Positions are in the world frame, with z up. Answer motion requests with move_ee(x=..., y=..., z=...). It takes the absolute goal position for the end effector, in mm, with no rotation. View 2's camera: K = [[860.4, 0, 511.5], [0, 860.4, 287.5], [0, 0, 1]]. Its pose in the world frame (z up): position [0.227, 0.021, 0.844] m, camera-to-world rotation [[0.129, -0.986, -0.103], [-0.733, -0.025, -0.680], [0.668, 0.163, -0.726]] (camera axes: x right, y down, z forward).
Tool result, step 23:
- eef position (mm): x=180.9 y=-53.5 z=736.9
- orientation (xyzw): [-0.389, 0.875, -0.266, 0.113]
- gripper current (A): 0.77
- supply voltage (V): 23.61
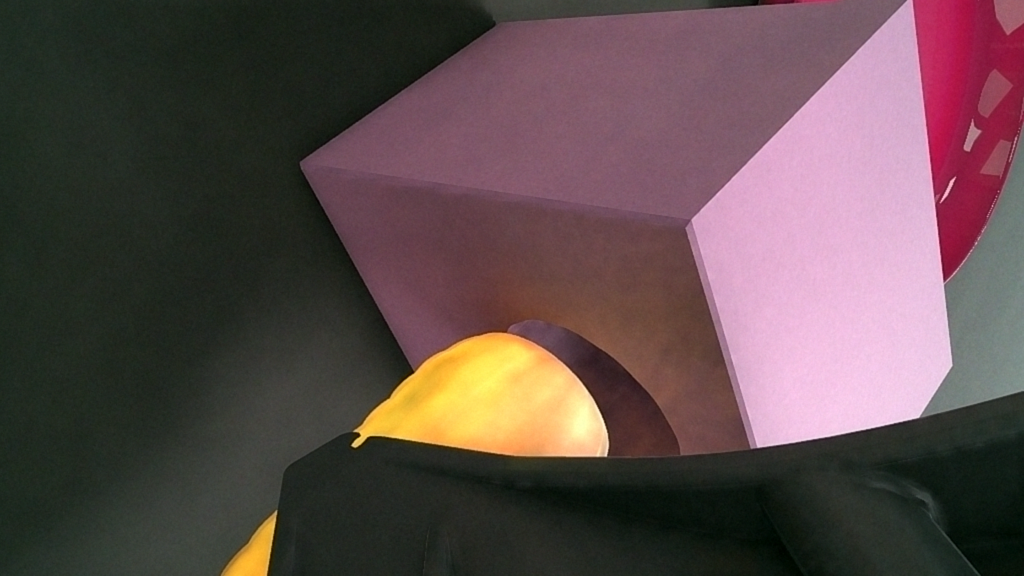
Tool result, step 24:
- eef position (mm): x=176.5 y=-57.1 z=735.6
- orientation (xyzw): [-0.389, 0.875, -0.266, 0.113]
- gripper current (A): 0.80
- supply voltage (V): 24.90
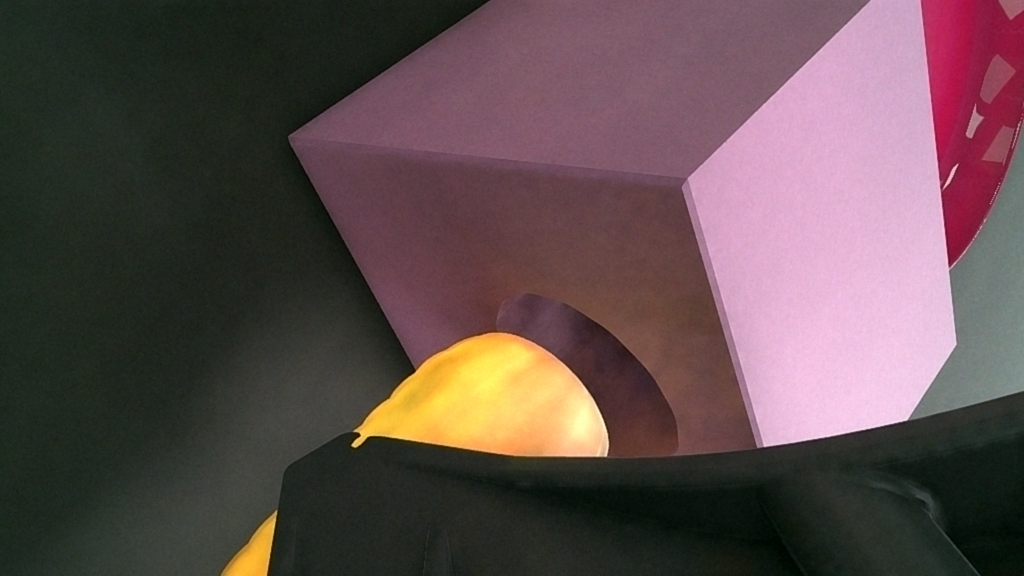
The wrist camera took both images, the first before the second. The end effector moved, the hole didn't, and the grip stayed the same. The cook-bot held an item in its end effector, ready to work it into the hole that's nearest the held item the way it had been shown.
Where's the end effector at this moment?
x=176.5 y=-57.1 z=735.6
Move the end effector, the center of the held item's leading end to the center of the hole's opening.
move_ee(x=174.1, y=-61.5, z=735.5)
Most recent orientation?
[-0.389, 0.875, -0.266, 0.113]
